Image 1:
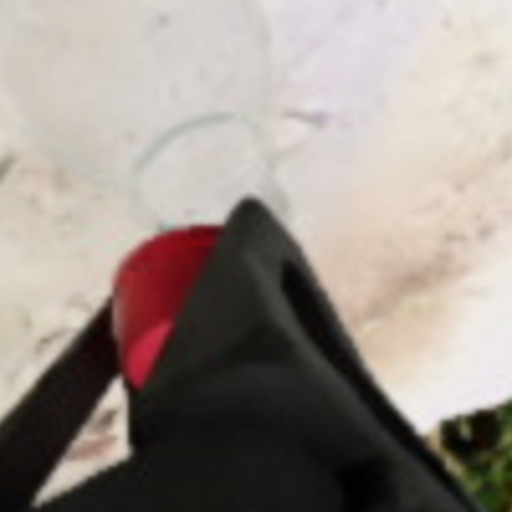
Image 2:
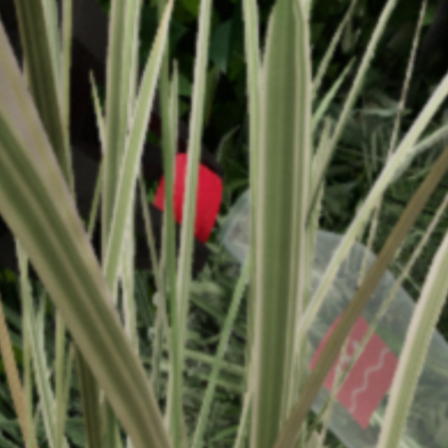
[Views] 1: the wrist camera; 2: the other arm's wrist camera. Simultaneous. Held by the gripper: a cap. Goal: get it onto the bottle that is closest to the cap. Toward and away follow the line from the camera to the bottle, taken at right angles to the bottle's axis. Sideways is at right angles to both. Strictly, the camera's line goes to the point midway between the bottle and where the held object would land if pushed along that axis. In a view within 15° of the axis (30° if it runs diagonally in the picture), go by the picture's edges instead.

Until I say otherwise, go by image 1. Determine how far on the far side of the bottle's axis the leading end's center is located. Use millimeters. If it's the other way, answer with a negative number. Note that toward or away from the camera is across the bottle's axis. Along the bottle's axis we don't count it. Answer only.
-5
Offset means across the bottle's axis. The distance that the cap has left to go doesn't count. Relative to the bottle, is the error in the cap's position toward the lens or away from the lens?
Toward the lens
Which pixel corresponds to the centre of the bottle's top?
(232, 233)
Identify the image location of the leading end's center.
(195, 281)
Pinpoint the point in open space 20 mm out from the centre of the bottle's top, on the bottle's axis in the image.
(273, 309)
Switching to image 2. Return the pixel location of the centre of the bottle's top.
(238, 214)
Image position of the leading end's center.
(203, 219)
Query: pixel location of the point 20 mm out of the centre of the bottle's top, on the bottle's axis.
(203, 174)
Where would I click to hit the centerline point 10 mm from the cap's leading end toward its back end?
(182, 205)
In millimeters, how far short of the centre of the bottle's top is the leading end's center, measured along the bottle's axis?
10 mm
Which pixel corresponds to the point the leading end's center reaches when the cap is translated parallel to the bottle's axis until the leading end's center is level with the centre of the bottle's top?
(220, 238)
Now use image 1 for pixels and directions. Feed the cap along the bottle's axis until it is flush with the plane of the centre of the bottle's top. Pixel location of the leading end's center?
(176, 243)
